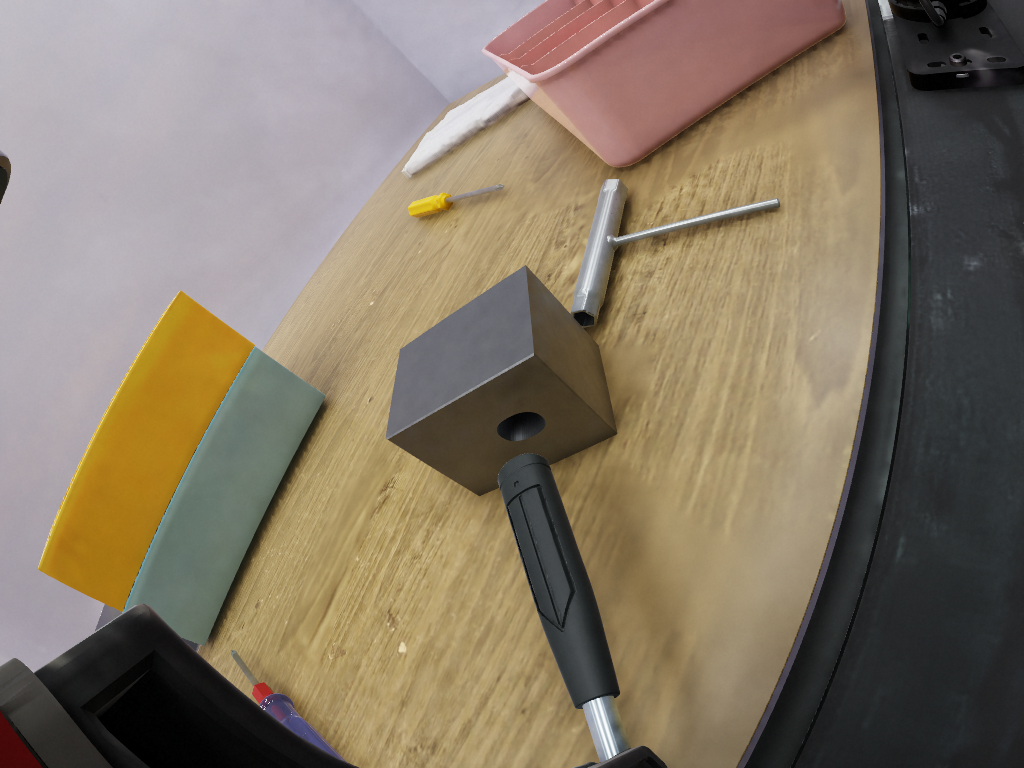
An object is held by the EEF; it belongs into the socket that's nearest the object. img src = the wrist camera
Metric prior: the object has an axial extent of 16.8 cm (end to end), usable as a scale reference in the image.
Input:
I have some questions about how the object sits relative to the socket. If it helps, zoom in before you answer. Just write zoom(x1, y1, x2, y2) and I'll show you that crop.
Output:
zoom(390, 370, 720, 700)
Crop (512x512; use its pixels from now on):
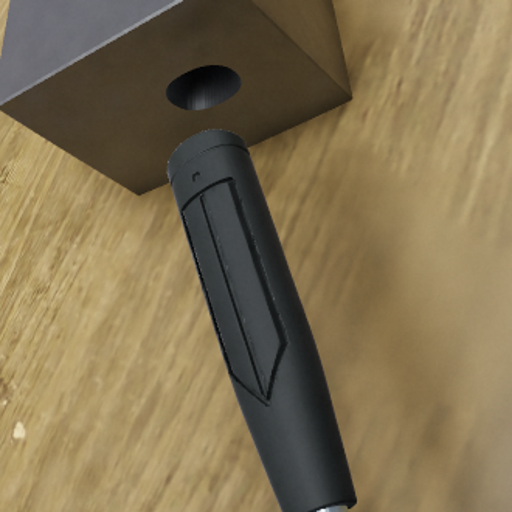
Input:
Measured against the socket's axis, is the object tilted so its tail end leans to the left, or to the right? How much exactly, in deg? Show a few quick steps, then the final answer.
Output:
Leading end at (204, 150)
50 mm back along its center line: (268, 351)
If it were straight, that would be at (215, 369)
The difference has a component of 52.4 px to the right
At about 5.43 px/mm, that's 52.4 / 5.43 = 9.7 mm
Its tail end leans asin(9.7 / 50) = 11° that way, so its leading end points to the left
Final answer: Right, 11°
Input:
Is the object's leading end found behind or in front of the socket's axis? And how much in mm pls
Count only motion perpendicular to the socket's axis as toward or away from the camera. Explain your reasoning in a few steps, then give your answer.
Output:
Leading end at (204, 150), socket at (203, 88)
Gap along the axis ≈ 22.9 mm
Pushed straight in, it lands at (200, 70)
Its miss has a component of 17.7 px toward the viewer
Scale that way ≈ 2.62 px/mm
Offset = 17.7 / 2.62 = 6.8 mm
Final answer: In front, 6.8 mm
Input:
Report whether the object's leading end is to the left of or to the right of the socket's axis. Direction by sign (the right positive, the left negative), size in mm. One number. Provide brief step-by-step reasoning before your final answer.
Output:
Leading end at (204, 150), socket at (203, 88)
Gap along the axis ≈ 22.9 mm
Pushed straight in, it lands at (200, 70)
Its miss has a component of 2.3 px to the left
Scale that way ≈ 4.16 px/mm
Offset = 2.3 / 4.16 = 0.6 mm
Final answer: -0.6
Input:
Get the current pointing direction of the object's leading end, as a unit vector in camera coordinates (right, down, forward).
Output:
[-0.22, -0.63, 0.74]
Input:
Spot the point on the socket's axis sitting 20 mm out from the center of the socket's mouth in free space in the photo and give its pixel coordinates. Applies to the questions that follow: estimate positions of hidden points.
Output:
(207, 156)
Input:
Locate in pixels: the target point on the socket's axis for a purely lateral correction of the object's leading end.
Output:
(207, 167)
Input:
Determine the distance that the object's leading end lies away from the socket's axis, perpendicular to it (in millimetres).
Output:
6.8 mm
